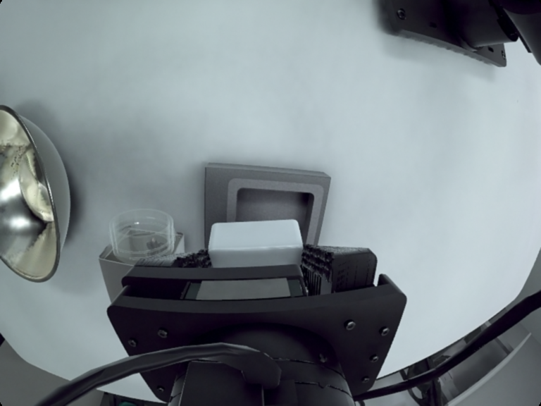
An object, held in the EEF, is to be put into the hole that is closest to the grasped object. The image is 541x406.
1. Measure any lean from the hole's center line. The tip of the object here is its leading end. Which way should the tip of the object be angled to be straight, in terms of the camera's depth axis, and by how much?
Away from the camera, 17.3°

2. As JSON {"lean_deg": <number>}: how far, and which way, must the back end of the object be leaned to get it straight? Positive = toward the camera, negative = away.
{"lean_deg": 17.3}

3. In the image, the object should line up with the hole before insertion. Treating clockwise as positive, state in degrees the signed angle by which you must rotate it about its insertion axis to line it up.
+8.1°

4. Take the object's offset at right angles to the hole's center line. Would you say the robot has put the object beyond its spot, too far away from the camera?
Yes

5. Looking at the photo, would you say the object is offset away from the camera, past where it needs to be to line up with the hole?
Yes

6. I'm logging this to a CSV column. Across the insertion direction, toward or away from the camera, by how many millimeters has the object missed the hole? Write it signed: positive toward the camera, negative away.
-10.2

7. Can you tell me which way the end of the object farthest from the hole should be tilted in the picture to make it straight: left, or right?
Right

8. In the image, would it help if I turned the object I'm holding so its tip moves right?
No

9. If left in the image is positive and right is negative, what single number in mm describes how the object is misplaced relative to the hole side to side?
+15.7 mm

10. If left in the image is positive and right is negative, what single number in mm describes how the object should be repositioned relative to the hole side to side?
-15.7 mm

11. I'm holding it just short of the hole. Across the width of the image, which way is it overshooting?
To the left.
